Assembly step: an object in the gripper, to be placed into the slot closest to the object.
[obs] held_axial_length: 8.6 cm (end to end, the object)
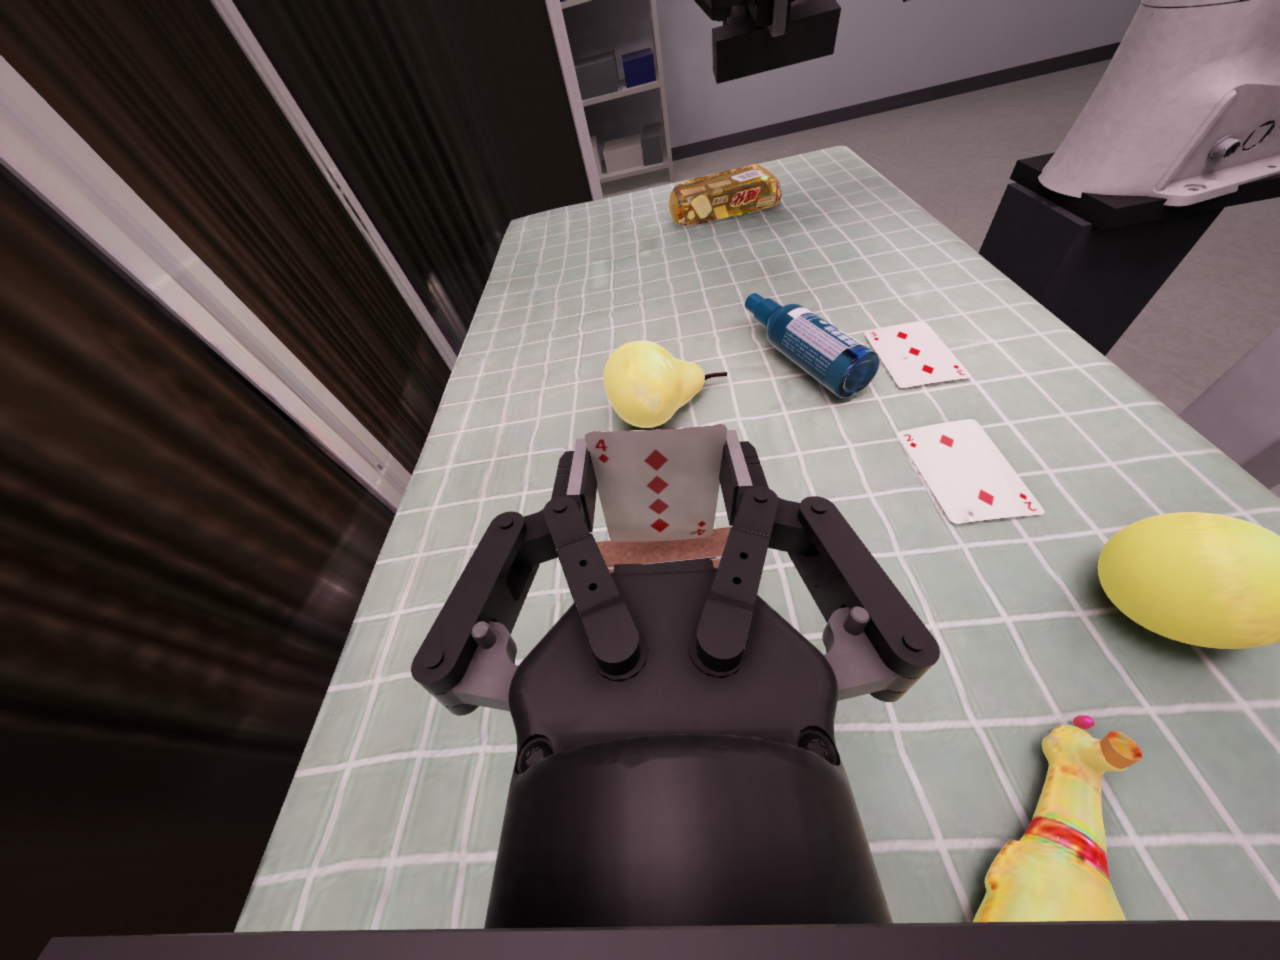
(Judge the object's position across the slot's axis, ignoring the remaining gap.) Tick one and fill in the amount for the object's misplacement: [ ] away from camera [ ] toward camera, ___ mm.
Away from camera, 7 mm
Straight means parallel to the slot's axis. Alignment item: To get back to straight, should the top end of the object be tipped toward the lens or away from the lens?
The top end should be tipped 2° away from the lens.
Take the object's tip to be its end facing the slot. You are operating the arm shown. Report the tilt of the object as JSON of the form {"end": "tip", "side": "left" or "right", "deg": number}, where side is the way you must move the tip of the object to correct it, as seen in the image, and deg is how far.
{"end": "tip", "side": "right", "deg": 6}
